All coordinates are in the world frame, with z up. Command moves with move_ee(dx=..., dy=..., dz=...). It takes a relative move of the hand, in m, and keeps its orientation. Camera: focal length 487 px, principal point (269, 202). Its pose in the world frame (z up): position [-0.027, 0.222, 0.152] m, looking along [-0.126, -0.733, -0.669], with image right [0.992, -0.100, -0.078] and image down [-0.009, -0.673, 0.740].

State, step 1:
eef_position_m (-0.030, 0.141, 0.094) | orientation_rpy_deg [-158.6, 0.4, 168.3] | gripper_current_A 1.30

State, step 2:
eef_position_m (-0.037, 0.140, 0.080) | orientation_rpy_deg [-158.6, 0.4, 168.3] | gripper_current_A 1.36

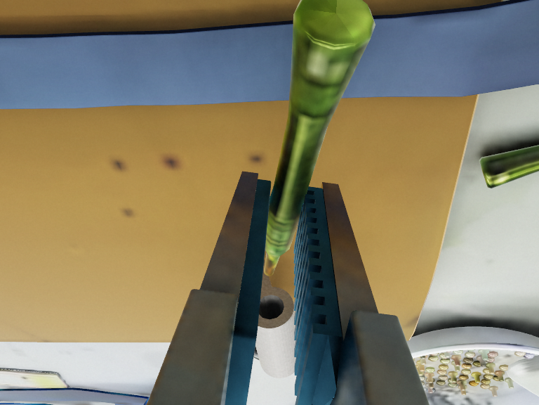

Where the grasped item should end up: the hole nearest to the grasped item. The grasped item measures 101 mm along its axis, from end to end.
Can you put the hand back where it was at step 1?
move_ee(dx=0.007, dy=0.001, dz=0.014)
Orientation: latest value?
[-158.6, 0.4, 168.3]
